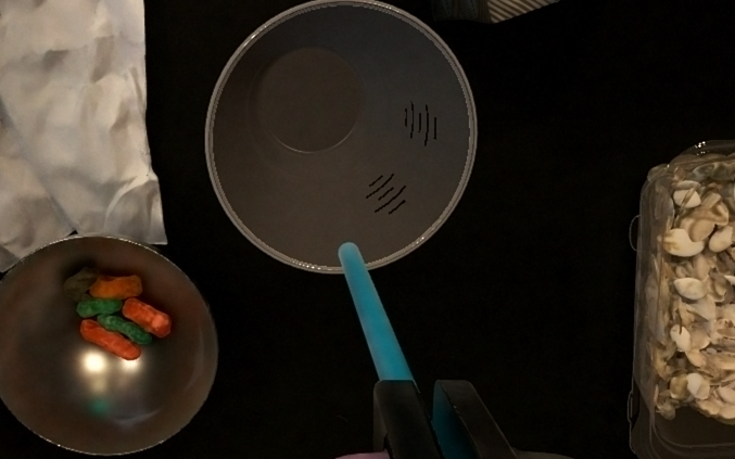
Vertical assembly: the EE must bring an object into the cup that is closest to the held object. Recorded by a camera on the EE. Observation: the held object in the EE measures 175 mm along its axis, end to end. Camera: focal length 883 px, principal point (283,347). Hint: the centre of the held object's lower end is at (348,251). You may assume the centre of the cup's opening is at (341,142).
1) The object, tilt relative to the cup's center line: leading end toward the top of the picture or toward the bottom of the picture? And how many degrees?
up, 0.9°
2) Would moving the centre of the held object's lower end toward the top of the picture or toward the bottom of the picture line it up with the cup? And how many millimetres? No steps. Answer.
up, 32.7 mm
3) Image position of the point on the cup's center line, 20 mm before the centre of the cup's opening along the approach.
(347,150)
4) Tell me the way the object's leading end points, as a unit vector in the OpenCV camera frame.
[-0.03, -0.36, 0.93]
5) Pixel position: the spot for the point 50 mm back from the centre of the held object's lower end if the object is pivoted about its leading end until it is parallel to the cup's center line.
(365,293)
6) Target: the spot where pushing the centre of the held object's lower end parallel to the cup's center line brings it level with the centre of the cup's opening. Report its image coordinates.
(340,232)
